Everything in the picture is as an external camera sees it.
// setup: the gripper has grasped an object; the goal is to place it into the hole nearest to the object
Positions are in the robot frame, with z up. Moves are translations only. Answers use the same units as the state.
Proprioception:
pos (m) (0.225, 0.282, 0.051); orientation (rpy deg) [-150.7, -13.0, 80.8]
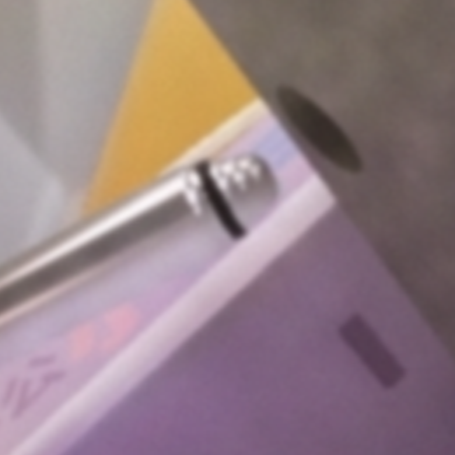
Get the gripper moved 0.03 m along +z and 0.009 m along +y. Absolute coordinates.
(0.225, 0.291, 0.081)
